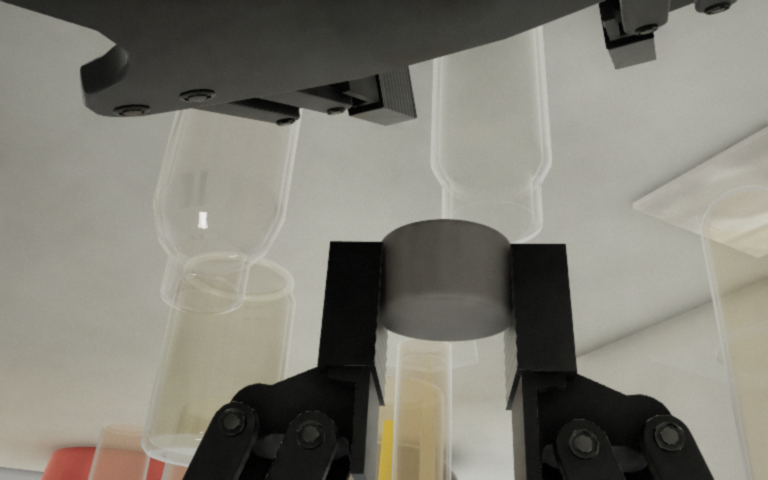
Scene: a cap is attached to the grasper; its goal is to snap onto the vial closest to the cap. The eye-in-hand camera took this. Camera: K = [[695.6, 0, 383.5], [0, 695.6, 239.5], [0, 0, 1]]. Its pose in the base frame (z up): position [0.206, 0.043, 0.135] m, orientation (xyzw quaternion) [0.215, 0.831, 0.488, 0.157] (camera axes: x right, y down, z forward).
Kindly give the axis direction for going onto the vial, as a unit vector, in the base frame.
[0.00, 0.00, -1.00]

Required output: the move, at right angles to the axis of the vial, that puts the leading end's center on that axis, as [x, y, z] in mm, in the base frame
[-5.2, 6.6, 0.0]

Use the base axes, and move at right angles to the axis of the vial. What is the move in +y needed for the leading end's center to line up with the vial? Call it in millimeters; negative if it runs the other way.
7

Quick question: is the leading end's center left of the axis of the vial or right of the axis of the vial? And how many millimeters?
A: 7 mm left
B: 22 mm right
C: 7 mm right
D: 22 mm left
A

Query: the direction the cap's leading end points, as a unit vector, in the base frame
[-0.02, -0.04, -1.00]

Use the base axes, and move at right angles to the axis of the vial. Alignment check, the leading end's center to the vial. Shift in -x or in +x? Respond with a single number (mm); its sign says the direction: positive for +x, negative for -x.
-5

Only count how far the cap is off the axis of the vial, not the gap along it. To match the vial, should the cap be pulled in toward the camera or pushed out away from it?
Pushed out

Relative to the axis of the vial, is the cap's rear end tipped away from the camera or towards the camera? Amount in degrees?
Away, 2.7 degrees

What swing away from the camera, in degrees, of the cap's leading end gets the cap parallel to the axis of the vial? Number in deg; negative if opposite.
2.7
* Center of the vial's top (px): (492, 232)
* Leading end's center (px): (445, 247)
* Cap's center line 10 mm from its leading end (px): (444, 308)
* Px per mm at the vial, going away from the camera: 3.0
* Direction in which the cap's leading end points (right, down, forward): [0.05, -0.90, 0.43]
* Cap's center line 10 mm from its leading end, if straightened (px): (444, 307)
